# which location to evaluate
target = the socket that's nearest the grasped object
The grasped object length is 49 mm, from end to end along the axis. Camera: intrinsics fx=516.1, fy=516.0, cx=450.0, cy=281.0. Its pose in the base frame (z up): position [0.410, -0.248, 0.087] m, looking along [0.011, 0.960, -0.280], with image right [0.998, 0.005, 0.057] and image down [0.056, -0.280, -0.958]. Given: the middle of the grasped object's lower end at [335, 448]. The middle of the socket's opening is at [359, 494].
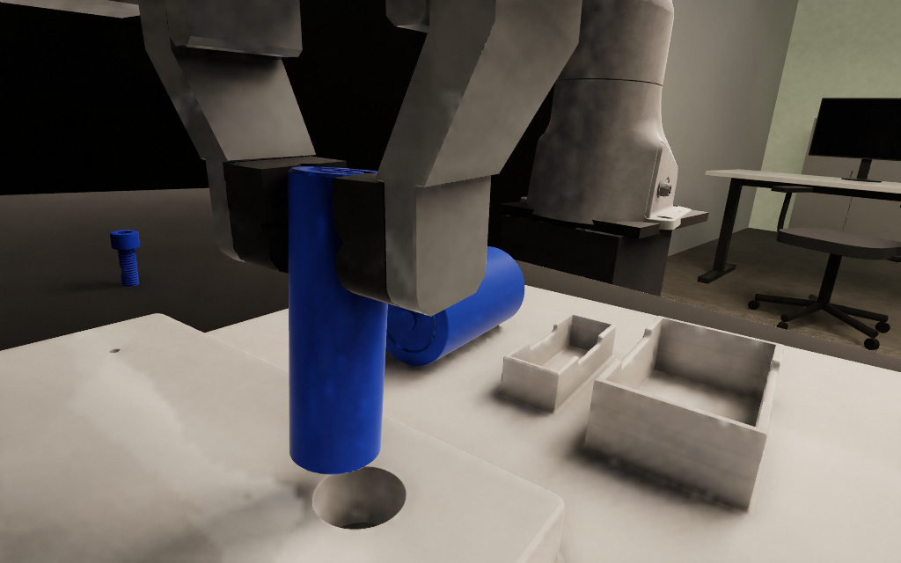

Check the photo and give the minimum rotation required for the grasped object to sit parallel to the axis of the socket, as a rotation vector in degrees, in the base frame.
[1, -1, 0]

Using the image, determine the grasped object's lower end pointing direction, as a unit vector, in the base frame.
[-0.02, -0.02, -1.00]

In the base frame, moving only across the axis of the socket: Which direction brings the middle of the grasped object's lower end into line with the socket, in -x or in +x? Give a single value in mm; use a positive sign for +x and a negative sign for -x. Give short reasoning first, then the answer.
Move right ≈ 4.3 mm, along [0.98, 0.19, 0.00]
Move away from the camera ≈ -1.2 mm, along [-0.19, 0.98, 0.00]
x: 4.3 × 0.98 + -1.2 × -0.19 = 4.4 mm
Answer: 4.4

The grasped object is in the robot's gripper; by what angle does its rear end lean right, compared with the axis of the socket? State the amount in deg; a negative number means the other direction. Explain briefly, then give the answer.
Lower end at [335, 448]
30 mm back along its center line: [339, 289]
If it were straight, that would be at [334, 290]
The difference has a component of 4.4 px right
At about 6.21 px/mm, that's 4.4 / 6.21 = 0.7 mm
Its rear end leans asin(0.7 / 30) = 1° that way, so its lower end points left
Answer: 1

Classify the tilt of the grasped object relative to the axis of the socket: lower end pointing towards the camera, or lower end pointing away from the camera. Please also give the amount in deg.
towards, 1 deg

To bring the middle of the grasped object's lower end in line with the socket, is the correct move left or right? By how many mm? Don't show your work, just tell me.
right, 4.3 mm

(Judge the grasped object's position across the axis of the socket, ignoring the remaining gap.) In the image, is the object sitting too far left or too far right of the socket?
Left

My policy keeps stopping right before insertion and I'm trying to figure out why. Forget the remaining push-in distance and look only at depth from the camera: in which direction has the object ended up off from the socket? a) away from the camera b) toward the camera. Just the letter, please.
a
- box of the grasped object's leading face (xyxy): [289, 425, 380, 476]
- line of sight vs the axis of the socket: 51 deg
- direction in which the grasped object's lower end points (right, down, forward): [-0.08, 0.96, 0.26]
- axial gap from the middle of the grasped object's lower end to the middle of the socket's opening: 9.3 mm
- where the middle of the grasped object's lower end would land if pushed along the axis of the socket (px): [336, 492]
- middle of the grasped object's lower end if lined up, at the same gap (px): [360, 451]
